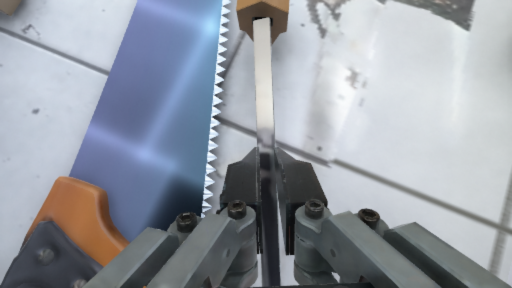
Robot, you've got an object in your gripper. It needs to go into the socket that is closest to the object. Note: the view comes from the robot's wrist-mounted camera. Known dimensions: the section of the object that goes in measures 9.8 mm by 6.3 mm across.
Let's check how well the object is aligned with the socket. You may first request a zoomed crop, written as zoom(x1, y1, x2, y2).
zoom(210, 0, 310, 100)
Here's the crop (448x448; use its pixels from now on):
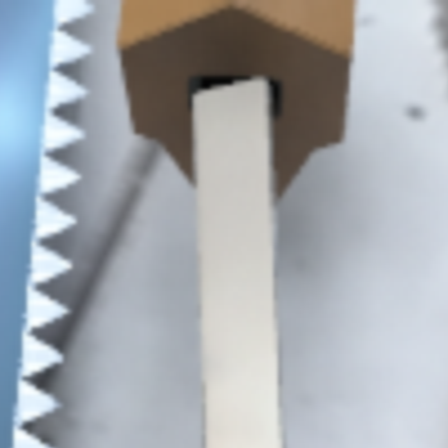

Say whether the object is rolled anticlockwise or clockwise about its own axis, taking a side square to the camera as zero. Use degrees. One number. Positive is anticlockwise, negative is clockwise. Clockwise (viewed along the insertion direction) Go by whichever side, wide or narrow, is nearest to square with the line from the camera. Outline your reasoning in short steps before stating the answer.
Across its leading end, its midline runs from [194, 101] to [270, 91]
Square to the camera, that would run from [193, 98] to [270, 94]
So it's rolled about 6° anticlockwise
Answer: 6

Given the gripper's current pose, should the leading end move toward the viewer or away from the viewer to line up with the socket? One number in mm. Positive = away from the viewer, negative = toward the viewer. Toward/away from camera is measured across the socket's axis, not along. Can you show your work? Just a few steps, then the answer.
Leading end at [232, 96], socket at [235, 98]
Gap along the axis ≈ 4.5 mm
Pushed straight in, it lands at [235, 65]
Its miss has a component of 32.5 px toward the viewer
Scale that way ≈ 5.11 px/mm
Offset = 32.5 / 5.11 = 6.4 mm
Answer: 6.4

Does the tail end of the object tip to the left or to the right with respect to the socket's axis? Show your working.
Leading end at [232, 96]
30 mm back along its center line: [241, 319]
If it were straight, that would be at [211, 314]
The difference has a component of 30.1 px to the right
At about 8.19 px/mm, that's 30.1 / 8.19 = 3.7 mm
Its tail end leans asin(3.7 / 30) = 7° that way, so its leading end points to the left
Answer: right
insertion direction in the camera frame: [0.09, -0.98, 0.20]
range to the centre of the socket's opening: 17.3 cm
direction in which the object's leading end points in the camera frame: [-0.03, -0.99, 0.16]
